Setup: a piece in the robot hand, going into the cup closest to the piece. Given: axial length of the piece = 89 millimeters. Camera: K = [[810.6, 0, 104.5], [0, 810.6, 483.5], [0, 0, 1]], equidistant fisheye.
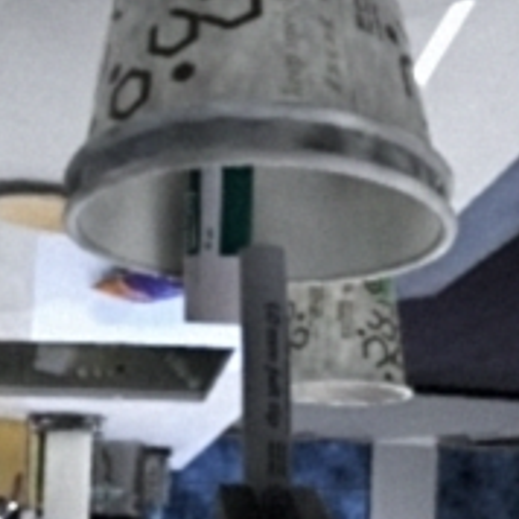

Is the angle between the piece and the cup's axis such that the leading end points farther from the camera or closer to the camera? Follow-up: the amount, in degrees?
Farther, 9°
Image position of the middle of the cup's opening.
(259, 236)
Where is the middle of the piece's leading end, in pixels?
(262, 254)
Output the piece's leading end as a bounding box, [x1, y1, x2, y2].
[238, 243, 286, 264]
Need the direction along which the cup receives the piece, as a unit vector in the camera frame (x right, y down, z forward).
[0.04, -1.00, 0.02]
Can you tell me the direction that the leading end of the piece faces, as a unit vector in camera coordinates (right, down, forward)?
[0.04, -0.98, 0.18]
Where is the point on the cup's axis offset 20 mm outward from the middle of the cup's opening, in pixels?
(259, 320)
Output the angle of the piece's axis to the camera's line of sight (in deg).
64°
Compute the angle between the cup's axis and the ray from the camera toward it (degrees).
71°
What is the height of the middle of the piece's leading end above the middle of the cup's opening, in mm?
4.3 mm
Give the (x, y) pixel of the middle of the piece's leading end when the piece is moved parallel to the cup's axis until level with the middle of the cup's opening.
(262, 236)
